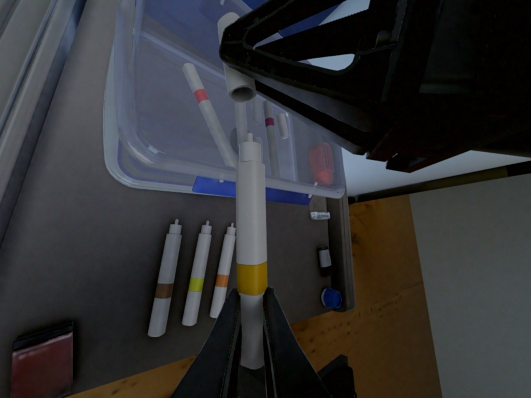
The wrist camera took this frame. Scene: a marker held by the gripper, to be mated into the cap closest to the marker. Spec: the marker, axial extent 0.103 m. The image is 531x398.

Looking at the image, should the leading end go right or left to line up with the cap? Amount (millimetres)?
0.3 mm left
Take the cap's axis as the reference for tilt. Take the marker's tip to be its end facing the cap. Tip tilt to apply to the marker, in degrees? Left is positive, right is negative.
+8.5°
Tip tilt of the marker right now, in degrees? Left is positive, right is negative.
-8.5°
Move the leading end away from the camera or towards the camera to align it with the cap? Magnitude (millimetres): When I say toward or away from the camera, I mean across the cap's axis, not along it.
0.7 mm towards
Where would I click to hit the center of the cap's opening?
(242, 94)
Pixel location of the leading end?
(249, 132)
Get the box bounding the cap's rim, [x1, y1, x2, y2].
[231, 87, 253, 101]
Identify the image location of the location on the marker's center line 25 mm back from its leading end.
(250, 184)
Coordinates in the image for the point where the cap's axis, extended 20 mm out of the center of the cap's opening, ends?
(249, 134)
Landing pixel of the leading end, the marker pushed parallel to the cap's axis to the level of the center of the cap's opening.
(243, 95)
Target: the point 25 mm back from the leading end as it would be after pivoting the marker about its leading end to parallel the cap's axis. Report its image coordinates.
(258, 183)
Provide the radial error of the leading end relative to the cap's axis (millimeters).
0.8
